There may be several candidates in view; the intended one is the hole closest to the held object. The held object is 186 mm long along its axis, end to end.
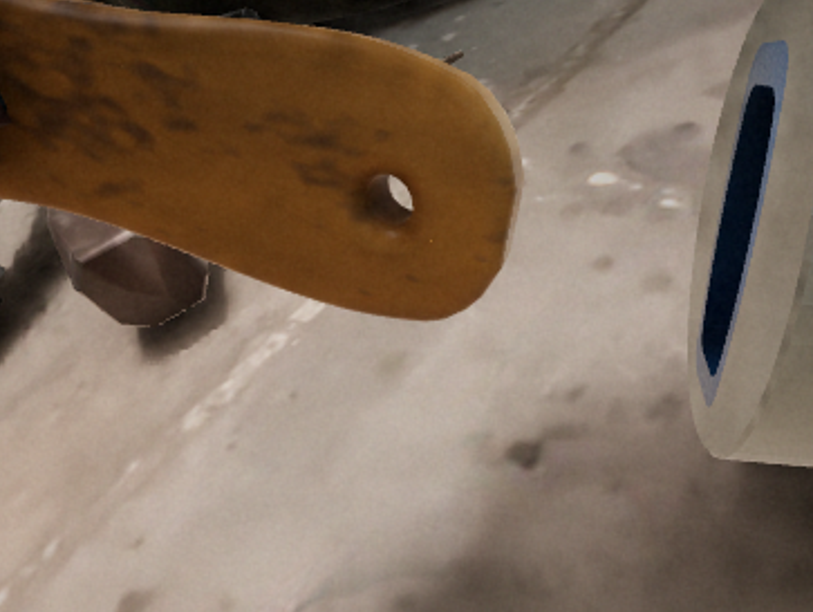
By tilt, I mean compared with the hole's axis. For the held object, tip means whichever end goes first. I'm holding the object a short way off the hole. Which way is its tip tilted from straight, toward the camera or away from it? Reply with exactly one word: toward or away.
away

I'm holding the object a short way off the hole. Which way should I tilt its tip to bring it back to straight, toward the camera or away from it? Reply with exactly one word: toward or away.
toward

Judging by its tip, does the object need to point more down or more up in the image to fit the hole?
up
